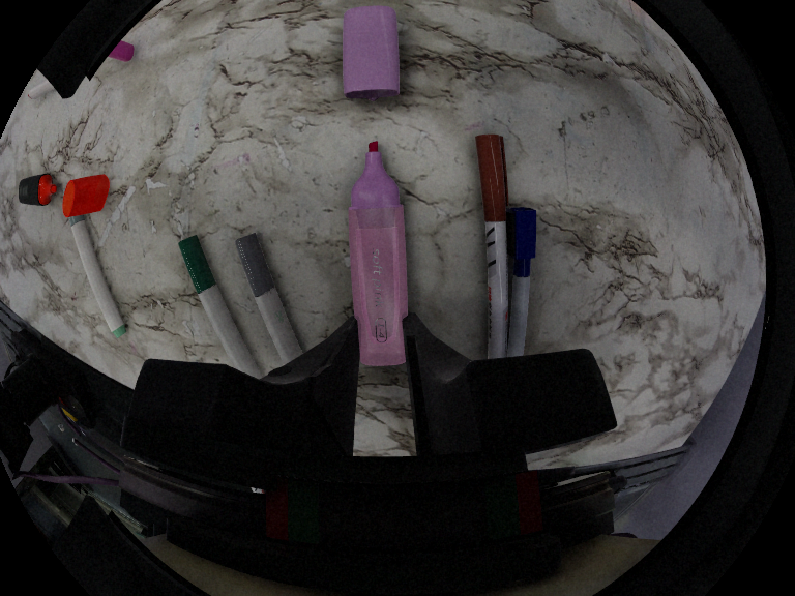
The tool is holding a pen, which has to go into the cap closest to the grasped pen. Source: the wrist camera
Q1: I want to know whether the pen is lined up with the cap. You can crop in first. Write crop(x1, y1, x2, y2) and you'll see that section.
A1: crop(260, 40, 430, 210)
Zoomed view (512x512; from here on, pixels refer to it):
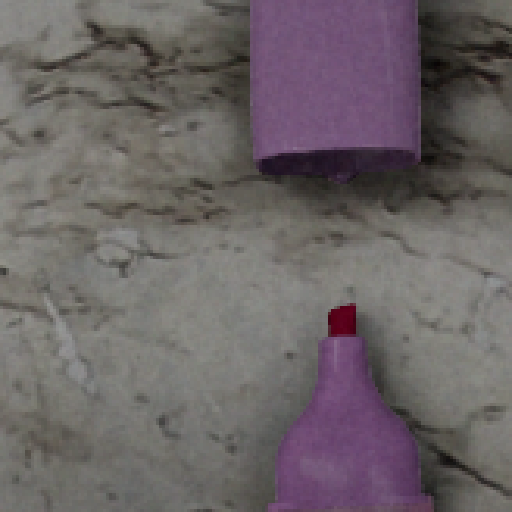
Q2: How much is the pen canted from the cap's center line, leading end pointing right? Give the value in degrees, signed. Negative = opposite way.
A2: 0
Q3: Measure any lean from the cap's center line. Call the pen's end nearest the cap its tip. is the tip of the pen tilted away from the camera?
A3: yes
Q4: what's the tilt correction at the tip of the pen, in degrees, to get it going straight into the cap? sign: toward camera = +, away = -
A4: +7°
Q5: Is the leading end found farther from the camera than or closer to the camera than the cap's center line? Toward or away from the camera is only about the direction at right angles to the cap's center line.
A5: Farther
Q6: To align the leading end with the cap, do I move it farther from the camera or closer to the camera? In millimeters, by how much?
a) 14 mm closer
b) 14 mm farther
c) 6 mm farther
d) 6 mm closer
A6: d
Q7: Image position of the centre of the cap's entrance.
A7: (338, 161)
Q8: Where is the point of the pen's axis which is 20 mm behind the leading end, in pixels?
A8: (346, 431)
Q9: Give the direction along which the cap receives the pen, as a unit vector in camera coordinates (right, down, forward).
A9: [-0.03, -0.91, -0.42]
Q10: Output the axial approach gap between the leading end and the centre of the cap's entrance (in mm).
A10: 21
